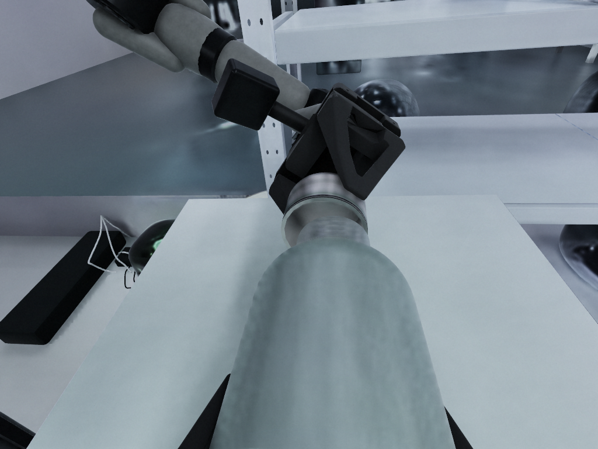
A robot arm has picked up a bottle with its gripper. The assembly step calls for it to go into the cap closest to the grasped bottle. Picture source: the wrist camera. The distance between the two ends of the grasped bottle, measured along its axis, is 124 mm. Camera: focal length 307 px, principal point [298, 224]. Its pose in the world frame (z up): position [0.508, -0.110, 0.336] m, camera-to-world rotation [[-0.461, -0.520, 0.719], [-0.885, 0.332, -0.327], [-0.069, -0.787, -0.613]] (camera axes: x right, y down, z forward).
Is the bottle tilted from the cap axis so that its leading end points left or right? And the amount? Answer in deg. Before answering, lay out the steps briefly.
Leading end at [332, 246]
50 mm back along its center line: [331, 315]
If it were straight, that would be at [329, 320]
The difference has a component of 2.2 px right
At about 2.24 px/mm, that's 2.2 / 2.24 = 1.0 mm
Its back end leans asin(1.0 / 50) = 1° that way, so its leading end points left
=> 1° left
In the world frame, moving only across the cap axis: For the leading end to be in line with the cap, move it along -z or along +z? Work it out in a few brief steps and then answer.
Move right ≈ -5.8 mm, along [-0.56, -0.82, -0.06]
Move farther from the camera ≈ -3.3 mm, along [0.03, 0.05, -1.00]
z: -5.8 × -0.06 + -3.3 × -1.0 = 3.6 mm
=> +z
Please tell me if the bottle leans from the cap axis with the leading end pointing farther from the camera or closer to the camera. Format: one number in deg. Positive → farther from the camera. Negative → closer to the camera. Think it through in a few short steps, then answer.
If it were straight, the bottle would be seen about 42° from end-on
It's seen about 38° from end-on
Its back end leans 42 - 38 = 4° closer to the camera, so its leading end points farther from the camera
=> 4
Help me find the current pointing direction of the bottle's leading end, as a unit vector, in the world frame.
[0.84, -0.54, -0.07]
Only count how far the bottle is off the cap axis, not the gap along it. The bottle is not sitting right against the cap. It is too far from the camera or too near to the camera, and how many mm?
Too far from the camera, by 3.3 mm.
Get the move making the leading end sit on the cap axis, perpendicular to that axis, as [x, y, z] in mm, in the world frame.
[3.1, 4.6, 3.6]
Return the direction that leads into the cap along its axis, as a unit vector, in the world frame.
[0.83, -0.56, 0.00]
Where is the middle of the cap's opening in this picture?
[323, 233]
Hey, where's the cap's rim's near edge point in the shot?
[325, 200]
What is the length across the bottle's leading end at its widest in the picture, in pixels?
73
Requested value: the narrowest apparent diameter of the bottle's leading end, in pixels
57
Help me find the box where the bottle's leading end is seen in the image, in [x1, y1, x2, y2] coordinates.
[296, 215, 369, 273]
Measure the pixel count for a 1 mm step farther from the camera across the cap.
1.3
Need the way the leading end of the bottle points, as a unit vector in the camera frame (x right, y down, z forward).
[0.10, -0.56, 0.82]
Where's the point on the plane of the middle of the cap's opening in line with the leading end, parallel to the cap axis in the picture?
[333, 238]
